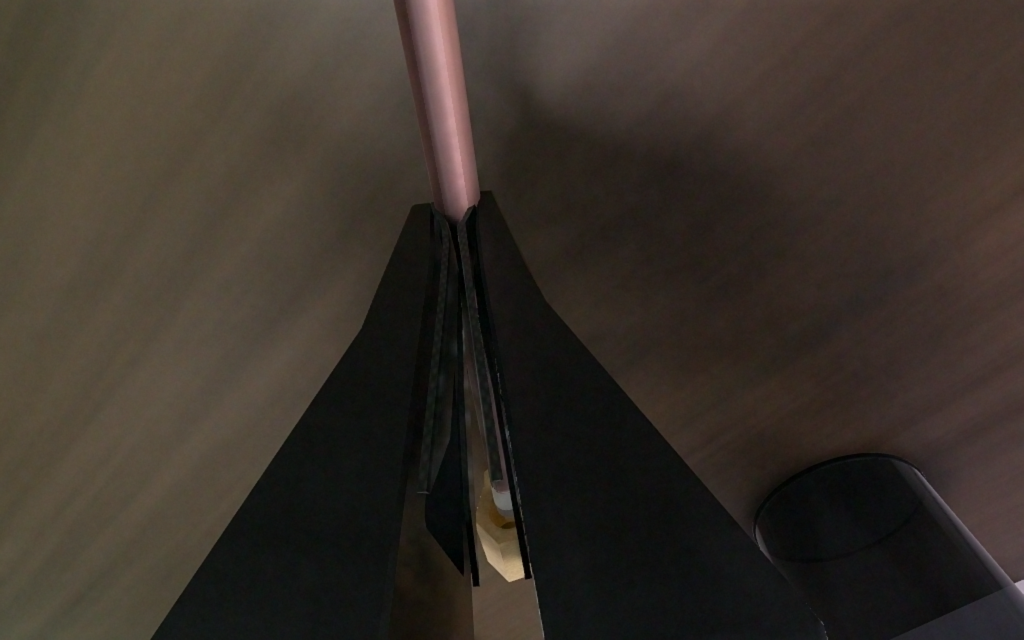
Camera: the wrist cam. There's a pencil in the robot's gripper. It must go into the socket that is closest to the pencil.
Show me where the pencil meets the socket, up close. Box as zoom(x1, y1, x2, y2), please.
zoom(450, 450, 550, 550)
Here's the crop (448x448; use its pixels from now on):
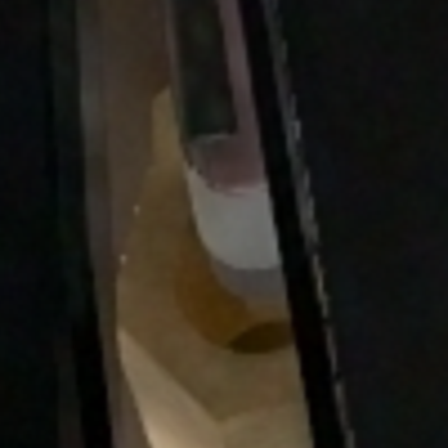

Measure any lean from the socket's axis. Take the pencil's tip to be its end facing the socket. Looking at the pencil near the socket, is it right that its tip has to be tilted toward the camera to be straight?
No

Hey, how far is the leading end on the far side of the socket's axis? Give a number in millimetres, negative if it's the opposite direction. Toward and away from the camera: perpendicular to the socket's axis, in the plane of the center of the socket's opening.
-0.3

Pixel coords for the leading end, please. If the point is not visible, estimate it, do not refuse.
[264, 258]

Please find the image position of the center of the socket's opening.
[255, 268]

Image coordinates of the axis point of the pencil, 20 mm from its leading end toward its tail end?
[237, 96]

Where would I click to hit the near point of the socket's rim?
[272, 352]

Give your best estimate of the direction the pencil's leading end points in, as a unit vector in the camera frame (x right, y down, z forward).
[0.08, 0.69, 0.72]

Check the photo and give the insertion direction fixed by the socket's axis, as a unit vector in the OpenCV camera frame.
[0.06, 0.58, 0.82]

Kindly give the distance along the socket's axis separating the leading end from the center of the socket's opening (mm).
2.5 mm

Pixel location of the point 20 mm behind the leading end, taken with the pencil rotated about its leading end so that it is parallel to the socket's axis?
[242, 145]

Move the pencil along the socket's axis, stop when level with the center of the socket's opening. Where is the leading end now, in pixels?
[266, 270]
